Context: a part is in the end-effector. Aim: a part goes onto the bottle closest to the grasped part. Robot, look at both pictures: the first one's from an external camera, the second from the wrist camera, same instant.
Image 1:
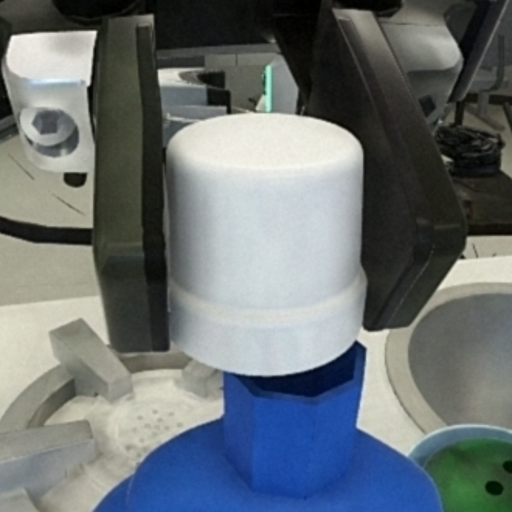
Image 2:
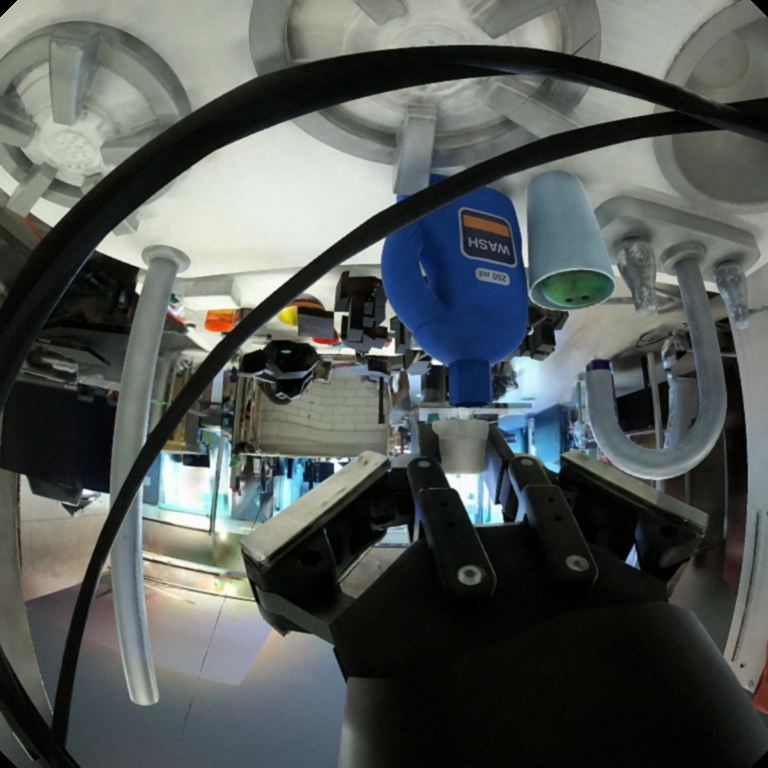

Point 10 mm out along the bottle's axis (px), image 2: (471, 426)

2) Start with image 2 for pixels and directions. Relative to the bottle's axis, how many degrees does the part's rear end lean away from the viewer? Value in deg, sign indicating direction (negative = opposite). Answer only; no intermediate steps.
1
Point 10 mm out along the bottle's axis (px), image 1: (301, 293)
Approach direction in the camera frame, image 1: [0.03, 0.84, 0.54]
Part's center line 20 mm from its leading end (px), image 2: (459, 466)
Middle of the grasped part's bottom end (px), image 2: (460, 422)
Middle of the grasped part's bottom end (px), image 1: (262, 311)

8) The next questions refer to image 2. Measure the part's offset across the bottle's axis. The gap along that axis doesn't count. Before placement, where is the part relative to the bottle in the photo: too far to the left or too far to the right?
It's too far to the left.

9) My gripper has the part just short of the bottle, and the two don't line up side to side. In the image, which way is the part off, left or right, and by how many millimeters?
Left, 5.0 mm
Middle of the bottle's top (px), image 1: (296, 355)
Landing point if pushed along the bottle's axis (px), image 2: (460, 404)
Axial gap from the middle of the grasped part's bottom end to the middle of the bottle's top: 7.9 mm
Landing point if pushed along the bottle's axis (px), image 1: (261, 360)
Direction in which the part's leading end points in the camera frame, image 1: [0.03, 0.83, 0.55]
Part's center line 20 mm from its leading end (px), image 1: (264, 162)
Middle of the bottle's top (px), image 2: (471, 404)

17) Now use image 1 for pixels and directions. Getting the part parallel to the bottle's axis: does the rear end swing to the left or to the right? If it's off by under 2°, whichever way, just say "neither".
neither
